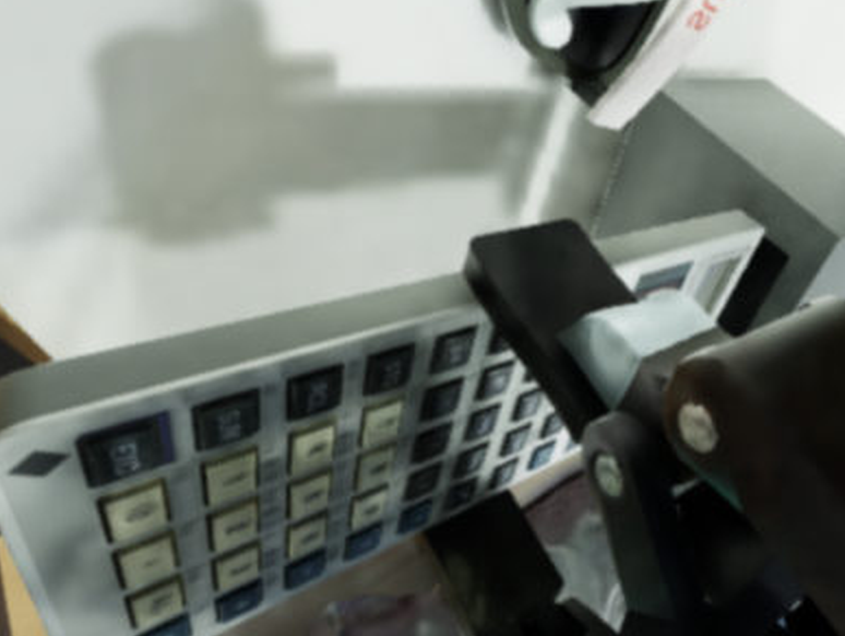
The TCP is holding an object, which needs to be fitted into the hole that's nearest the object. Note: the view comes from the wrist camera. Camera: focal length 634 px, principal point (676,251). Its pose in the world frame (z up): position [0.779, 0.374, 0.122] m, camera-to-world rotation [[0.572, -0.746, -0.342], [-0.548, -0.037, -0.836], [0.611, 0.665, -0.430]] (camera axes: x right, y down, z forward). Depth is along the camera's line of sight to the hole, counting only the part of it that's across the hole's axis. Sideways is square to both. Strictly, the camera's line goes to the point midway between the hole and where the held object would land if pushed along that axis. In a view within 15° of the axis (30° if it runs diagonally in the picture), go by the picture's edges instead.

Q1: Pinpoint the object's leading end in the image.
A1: (700,315)
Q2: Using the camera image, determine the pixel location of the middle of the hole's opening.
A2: (720,335)
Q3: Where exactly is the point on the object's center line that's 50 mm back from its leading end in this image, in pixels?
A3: (552,374)
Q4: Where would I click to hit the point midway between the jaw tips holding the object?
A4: (453,352)
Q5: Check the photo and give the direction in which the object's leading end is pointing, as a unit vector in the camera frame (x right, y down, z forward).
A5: [0.69, -0.19, 0.70]
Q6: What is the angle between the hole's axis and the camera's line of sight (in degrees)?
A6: 44.8°
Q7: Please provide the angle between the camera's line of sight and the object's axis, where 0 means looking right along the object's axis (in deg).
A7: 45.5°
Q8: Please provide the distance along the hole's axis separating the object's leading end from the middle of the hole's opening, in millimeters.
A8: 11.5 mm
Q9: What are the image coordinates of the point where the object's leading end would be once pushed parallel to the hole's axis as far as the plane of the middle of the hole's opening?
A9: (726,305)
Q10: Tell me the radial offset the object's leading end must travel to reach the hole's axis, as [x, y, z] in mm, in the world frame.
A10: [-9.1, -2.9, 3.3]
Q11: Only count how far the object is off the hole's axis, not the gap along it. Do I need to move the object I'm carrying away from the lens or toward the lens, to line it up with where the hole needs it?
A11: I need to move it away from the lens.
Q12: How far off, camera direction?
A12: 7.1 mm too close to the camera.
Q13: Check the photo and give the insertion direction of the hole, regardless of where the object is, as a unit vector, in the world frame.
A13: [0.30, -0.95, 0.00]
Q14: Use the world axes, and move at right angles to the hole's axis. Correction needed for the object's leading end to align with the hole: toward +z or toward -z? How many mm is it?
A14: +z, 3.3 mm
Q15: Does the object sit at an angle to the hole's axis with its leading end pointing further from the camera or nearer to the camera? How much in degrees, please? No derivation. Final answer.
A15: further, 0.3°
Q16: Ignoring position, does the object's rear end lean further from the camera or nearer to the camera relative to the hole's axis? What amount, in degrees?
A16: nearer, 0.3°
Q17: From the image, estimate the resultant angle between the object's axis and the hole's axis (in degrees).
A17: 0.3°
